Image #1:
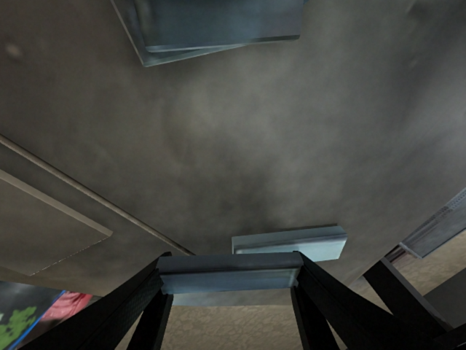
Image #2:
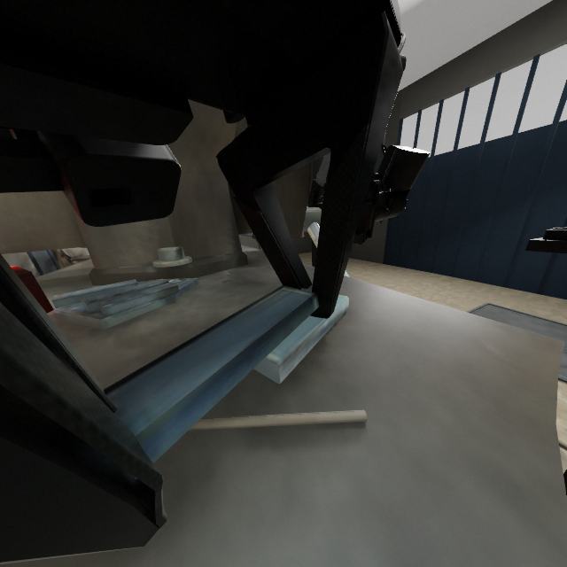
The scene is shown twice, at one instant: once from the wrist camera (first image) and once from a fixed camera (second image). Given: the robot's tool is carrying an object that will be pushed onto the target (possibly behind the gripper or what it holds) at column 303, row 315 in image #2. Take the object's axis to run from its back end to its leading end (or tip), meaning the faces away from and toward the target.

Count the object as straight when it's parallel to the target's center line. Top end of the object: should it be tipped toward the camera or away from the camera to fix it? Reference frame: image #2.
away
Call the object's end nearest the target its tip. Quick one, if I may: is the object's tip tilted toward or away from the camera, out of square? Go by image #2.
Away
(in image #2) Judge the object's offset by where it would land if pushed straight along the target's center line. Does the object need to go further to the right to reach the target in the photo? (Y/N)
Y
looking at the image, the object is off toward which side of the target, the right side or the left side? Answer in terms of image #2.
the left side
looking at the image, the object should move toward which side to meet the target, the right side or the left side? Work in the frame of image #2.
the right side
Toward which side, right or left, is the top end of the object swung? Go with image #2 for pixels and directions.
left
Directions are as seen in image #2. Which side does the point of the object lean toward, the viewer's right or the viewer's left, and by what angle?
The viewer's right, 3°
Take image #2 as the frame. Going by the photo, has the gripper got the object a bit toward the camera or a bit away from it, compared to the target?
A bit toward the camera, 22.7 mm.
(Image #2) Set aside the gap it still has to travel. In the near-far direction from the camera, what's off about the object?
It's too near the camera.
